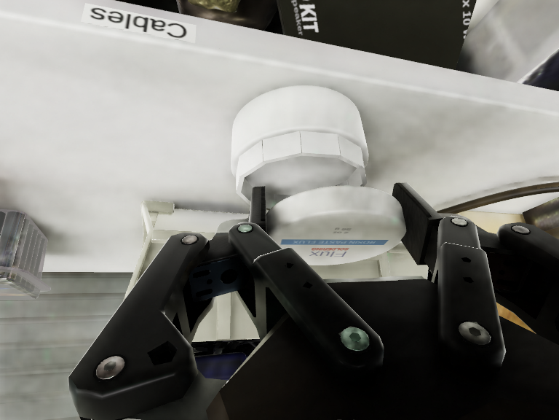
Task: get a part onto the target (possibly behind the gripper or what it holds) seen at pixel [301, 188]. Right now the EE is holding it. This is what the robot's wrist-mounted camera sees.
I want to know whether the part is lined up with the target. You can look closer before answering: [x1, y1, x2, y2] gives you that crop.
[170, 20, 460, 310]
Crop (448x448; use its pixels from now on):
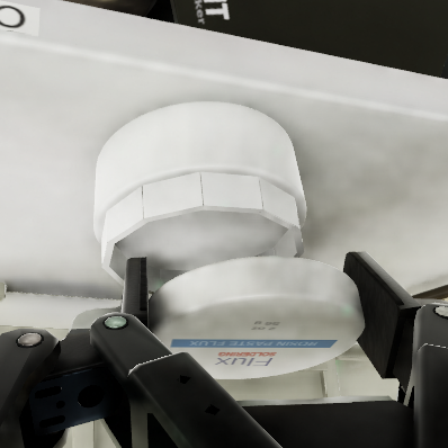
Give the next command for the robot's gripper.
Swing the part's back end 5° further from the camera, pivoting on its leading end. Shift the part 11.7 mm to the left and 17.3 mm nearer to the camera. Then guide it straight on.
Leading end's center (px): (248, 308)
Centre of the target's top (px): (202, 260)
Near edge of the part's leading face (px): (246, 254)
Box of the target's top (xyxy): [102, 206, 304, 297]
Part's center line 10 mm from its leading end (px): (251, 338)
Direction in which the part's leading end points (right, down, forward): [-0.04, -0.89, 0.46]
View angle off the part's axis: 65°
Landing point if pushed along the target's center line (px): (244, 279)
